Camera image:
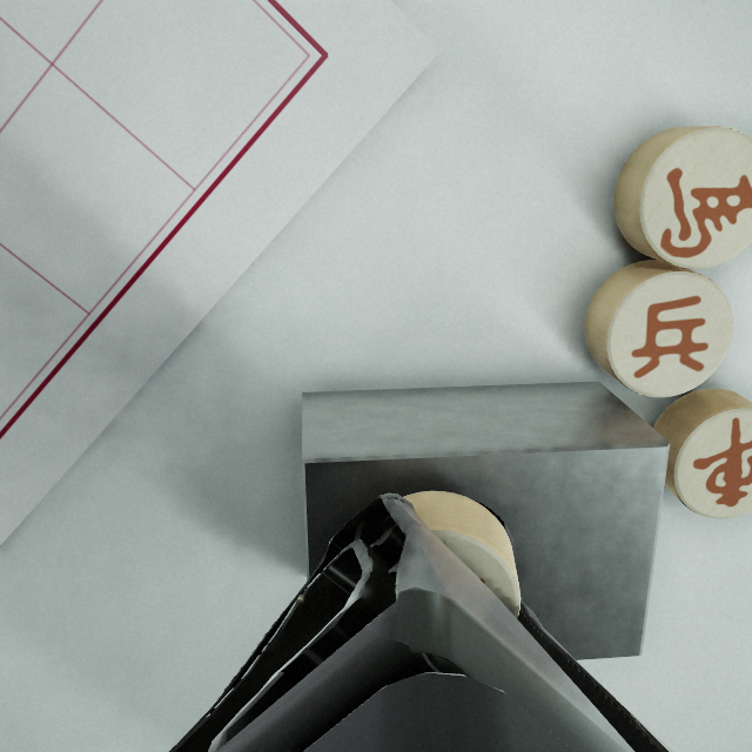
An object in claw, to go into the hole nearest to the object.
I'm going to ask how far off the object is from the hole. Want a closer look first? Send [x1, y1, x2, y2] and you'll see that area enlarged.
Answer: [220, 310, 630, 720]
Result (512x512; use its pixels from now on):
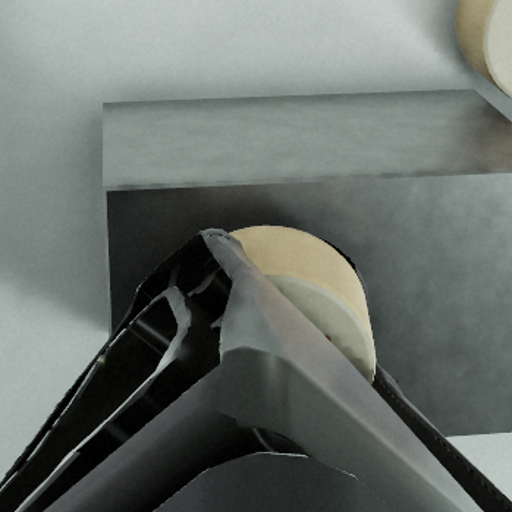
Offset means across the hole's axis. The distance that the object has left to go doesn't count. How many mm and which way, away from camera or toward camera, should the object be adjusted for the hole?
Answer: 6 mm away from the camera.
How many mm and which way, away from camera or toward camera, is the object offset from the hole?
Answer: 6 mm toward the camera.
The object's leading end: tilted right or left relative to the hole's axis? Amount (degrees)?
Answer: 9° right
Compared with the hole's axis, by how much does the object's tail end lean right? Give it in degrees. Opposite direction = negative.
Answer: -9
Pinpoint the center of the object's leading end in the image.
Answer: (269, 307)
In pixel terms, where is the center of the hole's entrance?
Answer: (267, 323)
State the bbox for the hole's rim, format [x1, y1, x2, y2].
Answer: [161, 228, 370, 412]
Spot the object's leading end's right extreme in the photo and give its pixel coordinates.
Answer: (363, 287)
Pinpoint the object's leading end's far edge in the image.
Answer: (291, 385)
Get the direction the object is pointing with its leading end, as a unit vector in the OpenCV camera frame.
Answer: [0.07, -0.33, 0.94]
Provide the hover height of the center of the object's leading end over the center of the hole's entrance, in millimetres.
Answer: 5
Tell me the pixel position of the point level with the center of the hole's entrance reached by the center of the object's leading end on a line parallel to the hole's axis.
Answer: (262, 286)
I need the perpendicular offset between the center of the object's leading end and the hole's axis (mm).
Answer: 6
